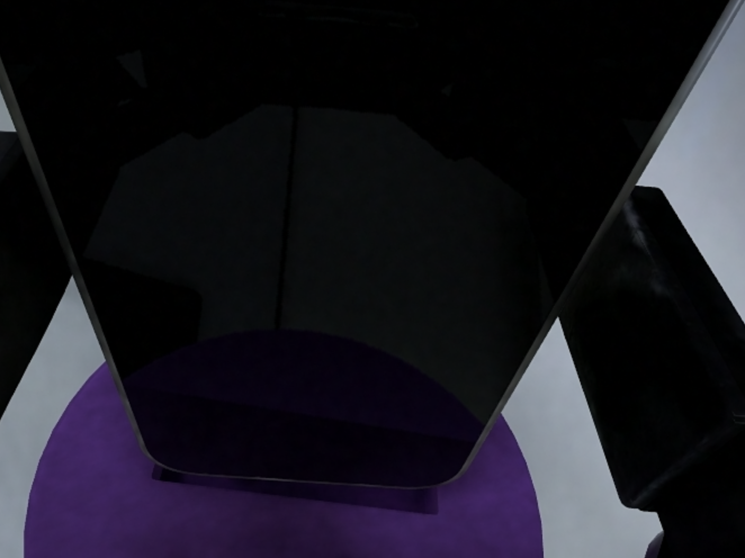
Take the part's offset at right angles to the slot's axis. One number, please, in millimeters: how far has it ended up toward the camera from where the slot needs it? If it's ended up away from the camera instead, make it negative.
+3.1 mm
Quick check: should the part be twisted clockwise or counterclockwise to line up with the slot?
clockwise
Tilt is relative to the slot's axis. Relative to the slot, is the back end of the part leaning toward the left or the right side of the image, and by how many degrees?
Toward the left side, 4 degrees
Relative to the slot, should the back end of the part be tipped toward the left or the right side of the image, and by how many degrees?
Toward the right side, 4 degrees
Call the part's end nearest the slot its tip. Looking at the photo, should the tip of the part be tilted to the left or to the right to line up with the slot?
To the left.
